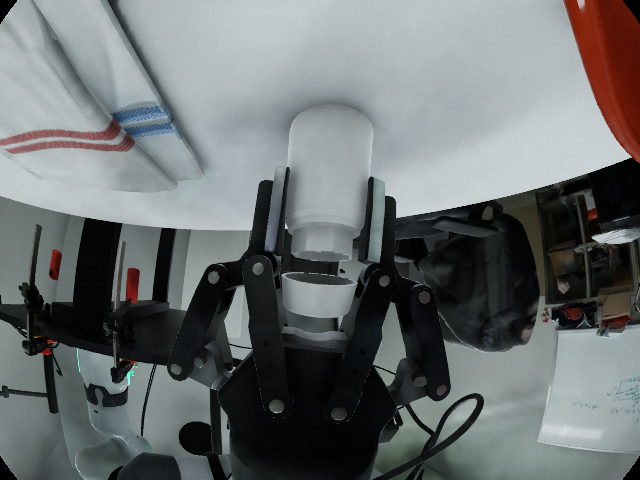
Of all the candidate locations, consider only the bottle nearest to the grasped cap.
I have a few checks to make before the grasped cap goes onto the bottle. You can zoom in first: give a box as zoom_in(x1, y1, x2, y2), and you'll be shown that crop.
zoom_in(250, 200, 370, 320)
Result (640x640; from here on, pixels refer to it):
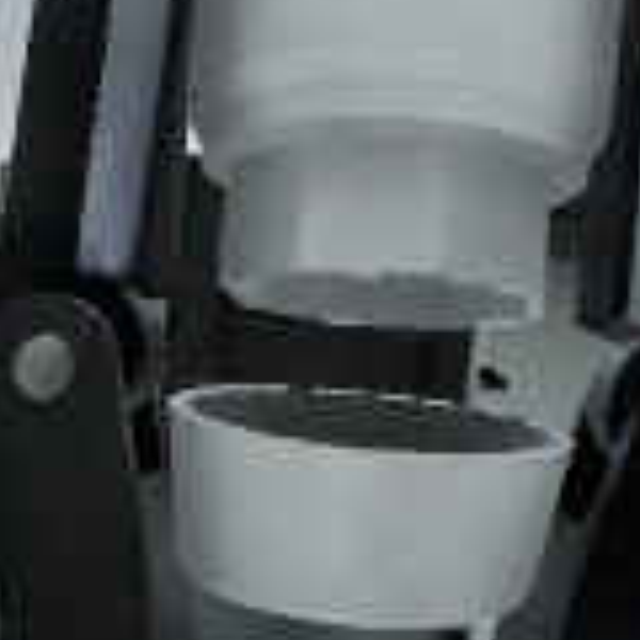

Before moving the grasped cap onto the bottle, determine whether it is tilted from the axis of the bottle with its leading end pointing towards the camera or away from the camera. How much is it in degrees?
13° towards

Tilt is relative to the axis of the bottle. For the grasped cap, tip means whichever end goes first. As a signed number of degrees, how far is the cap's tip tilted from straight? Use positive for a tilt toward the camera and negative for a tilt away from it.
+13°

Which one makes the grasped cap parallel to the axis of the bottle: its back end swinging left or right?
Right

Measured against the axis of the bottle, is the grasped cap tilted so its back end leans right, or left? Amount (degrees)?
2° left

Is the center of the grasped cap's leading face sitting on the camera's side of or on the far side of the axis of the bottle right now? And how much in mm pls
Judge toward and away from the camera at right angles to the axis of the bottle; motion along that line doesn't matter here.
Hard to tell from this view: probably between 5.0 mm to the camera's side and 6.0 mm to the far side. A closer look or another angle would help.

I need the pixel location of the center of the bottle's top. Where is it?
(384, 301)

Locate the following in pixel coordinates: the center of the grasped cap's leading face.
(370, 419)

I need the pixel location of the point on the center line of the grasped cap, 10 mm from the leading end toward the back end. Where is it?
(357, 539)

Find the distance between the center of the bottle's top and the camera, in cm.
11.8 cm

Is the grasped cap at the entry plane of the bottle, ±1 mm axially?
No

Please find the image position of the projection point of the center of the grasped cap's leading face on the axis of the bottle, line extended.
(376, 421)

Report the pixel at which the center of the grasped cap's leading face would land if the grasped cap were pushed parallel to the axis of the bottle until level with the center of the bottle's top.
(377, 297)
